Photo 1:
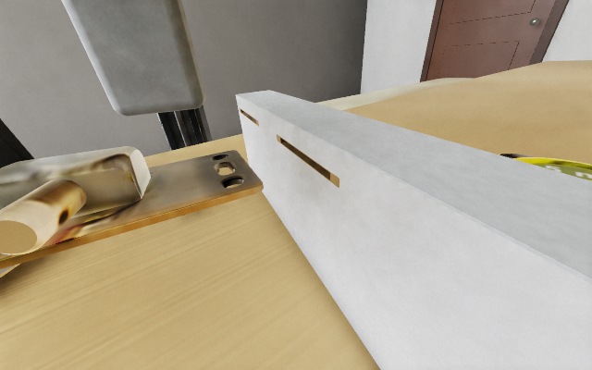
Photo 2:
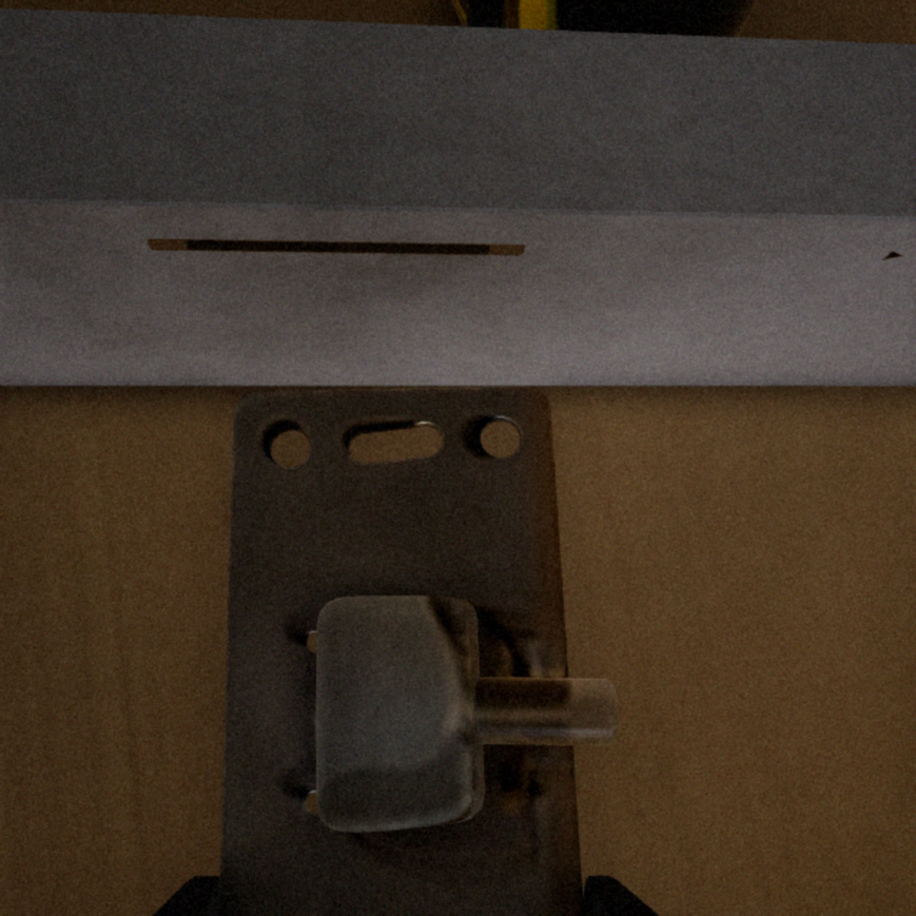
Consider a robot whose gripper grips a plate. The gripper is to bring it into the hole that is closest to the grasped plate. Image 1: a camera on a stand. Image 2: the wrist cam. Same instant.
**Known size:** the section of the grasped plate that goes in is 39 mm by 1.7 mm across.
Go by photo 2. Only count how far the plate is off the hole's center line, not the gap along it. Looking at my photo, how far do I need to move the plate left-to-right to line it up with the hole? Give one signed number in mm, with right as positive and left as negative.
-6 mm
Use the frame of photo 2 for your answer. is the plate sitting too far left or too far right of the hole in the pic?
too far right
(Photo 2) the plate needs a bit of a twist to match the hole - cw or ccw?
cw
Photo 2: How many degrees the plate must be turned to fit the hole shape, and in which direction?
5.9° clockwise
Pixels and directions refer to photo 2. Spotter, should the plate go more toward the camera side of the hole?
No
